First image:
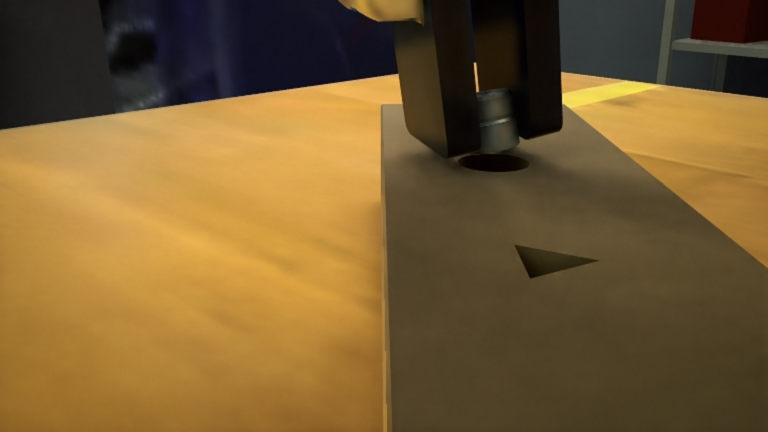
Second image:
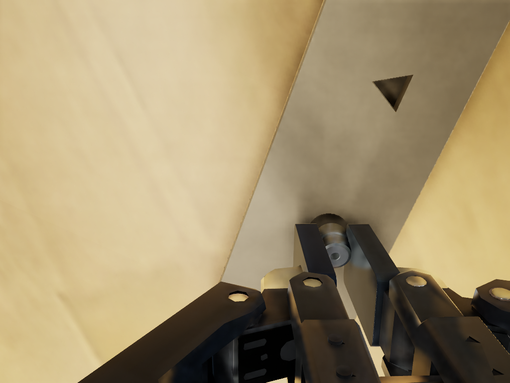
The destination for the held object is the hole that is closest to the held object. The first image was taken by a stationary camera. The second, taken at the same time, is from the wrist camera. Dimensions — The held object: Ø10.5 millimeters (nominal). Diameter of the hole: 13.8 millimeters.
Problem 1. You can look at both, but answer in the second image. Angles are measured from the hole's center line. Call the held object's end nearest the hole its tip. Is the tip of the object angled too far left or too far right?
Too far left
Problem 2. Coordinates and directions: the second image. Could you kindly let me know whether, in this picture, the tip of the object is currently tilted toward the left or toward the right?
The tip is tilted toward the left.
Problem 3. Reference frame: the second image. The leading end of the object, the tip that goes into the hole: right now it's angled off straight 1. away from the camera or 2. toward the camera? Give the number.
2
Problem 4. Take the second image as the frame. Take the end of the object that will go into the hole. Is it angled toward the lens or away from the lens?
Toward the lens
